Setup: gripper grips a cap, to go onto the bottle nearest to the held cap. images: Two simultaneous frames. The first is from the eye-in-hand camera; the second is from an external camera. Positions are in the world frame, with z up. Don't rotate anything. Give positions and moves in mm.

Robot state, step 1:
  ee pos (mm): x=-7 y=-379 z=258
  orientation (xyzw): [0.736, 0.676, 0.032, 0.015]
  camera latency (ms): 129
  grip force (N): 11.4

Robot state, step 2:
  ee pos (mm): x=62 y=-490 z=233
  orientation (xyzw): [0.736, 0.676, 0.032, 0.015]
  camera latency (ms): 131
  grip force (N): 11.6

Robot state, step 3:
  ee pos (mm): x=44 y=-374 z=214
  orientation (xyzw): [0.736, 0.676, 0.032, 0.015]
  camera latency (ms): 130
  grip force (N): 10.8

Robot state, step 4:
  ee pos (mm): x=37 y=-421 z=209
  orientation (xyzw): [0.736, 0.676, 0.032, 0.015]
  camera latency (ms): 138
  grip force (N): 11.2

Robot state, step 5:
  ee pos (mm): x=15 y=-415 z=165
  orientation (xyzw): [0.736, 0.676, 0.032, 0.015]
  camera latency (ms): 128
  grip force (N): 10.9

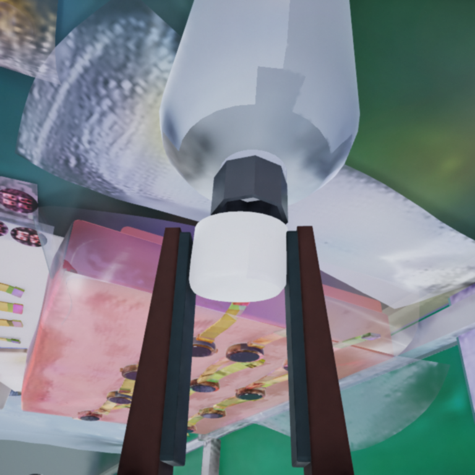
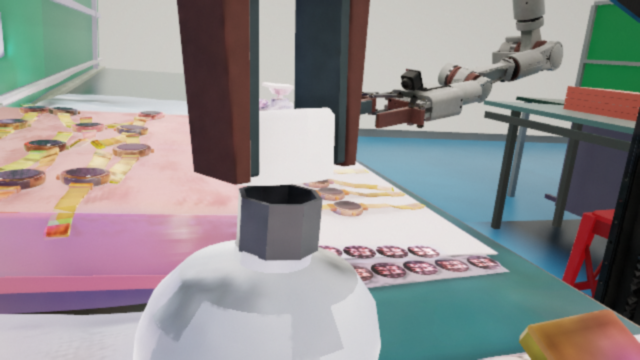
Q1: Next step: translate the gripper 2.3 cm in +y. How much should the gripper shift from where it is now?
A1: x=0 y=23 z=0
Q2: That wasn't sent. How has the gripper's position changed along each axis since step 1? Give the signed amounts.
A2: x=22 y=-36 z=-93
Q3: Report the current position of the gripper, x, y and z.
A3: x=15 y=-415 z=165
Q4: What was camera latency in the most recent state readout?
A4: 128 ms
